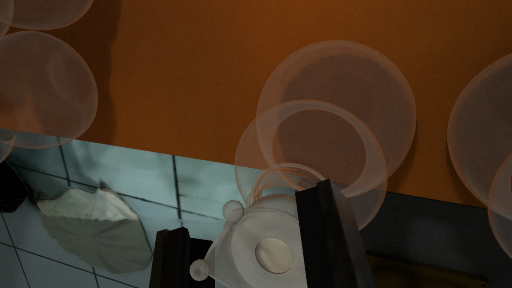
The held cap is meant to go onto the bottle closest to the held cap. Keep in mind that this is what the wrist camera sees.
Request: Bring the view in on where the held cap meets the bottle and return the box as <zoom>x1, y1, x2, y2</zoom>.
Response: <zoom>210, 108, 390, 288</zoom>
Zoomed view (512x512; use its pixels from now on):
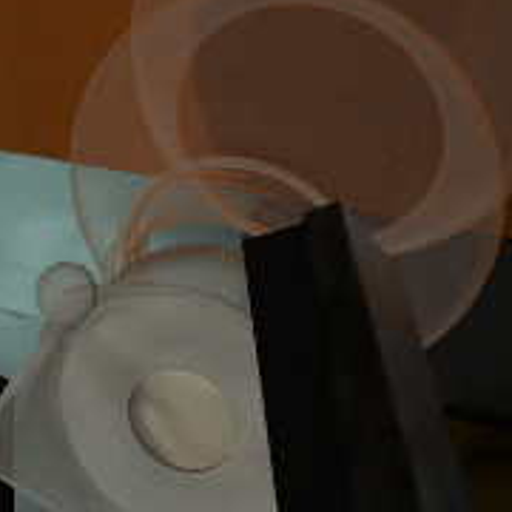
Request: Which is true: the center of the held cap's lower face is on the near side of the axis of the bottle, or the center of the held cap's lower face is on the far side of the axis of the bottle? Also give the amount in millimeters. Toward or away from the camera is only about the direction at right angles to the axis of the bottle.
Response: far side, 2.0 mm
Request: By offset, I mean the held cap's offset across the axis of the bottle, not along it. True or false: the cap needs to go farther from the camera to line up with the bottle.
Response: False
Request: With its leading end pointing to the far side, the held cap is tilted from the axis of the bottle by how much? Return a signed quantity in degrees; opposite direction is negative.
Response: +14
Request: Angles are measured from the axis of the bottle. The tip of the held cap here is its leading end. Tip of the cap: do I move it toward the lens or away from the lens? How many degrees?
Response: Toward the lens, 14°
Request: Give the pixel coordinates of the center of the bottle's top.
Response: (215, 318)
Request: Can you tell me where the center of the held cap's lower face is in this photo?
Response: (213, 371)
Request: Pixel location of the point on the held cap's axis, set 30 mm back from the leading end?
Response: (142, 481)
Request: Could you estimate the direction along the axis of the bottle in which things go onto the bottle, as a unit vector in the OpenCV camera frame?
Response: [0.35, -0.44, 0.83]
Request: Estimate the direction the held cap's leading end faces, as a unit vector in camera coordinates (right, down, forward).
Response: [0.34, -0.20, 0.92]
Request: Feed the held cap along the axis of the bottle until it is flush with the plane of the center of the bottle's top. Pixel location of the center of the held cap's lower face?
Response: (228, 336)
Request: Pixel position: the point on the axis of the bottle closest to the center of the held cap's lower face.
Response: (199, 353)
